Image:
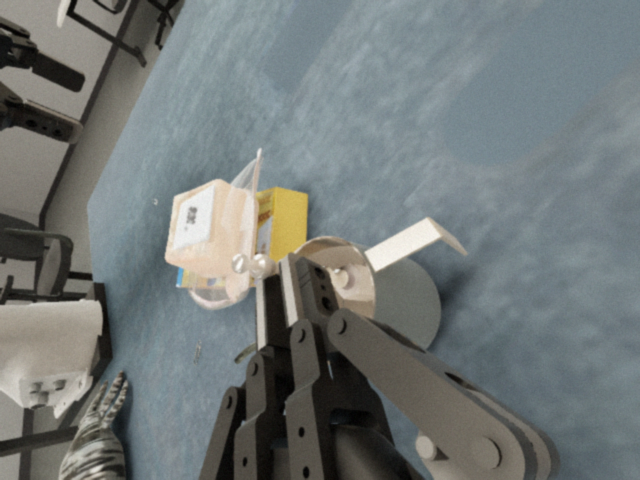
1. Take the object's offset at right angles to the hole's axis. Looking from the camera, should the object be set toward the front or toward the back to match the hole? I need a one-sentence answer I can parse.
It should be set toward the back.
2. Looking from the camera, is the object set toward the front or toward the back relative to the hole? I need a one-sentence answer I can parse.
It is set toward the front.
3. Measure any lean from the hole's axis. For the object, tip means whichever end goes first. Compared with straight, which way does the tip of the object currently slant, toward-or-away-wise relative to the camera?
Away from the camera
